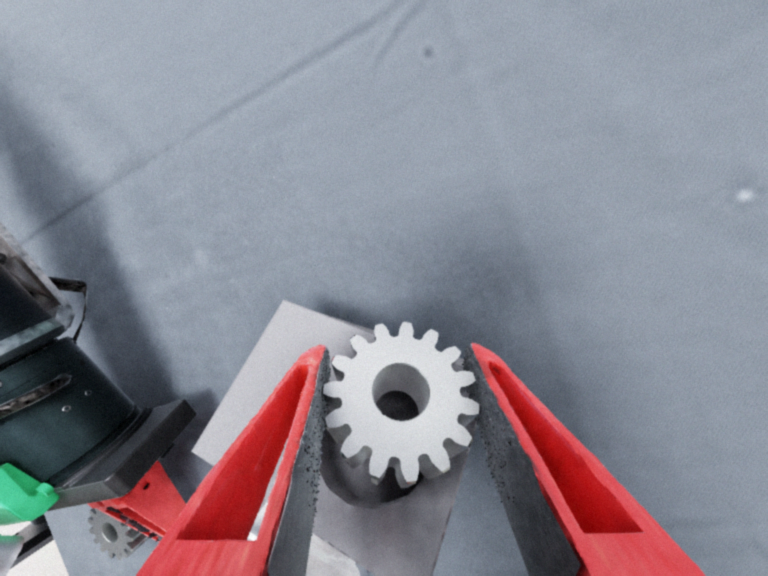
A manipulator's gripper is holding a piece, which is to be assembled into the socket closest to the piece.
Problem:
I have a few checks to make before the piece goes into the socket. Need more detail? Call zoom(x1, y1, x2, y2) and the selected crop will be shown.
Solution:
zoom(280, 266, 590, 576)
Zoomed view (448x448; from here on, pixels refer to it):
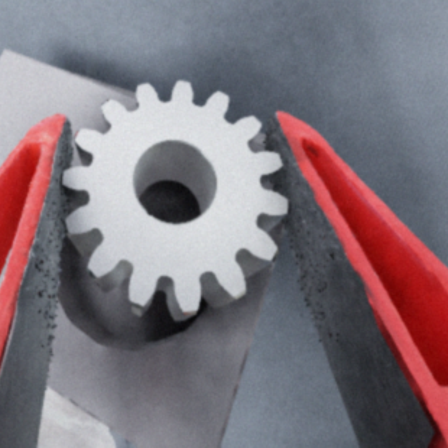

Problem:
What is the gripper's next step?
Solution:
Swing the piece's back end 12° to the left and 7° toward the bottom of the picture, pivoting on its leading end. Move the piece 10.0 mm to the left and 6.0 mm toward the bottom of the picture. Then guide it straight in.
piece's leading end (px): (167, 213)
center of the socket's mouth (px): (132, 243)
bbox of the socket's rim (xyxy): [47, 155, 220, 351]
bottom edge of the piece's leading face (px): (170, 321)
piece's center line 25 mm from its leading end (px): (174, 181)
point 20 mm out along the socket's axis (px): (110, 238)
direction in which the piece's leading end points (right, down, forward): [-0.02, 0.57, 0.82]
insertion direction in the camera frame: [0.19, 0.46, 0.87]
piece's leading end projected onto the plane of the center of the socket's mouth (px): (172, 216)
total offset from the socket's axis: 11.7 mm
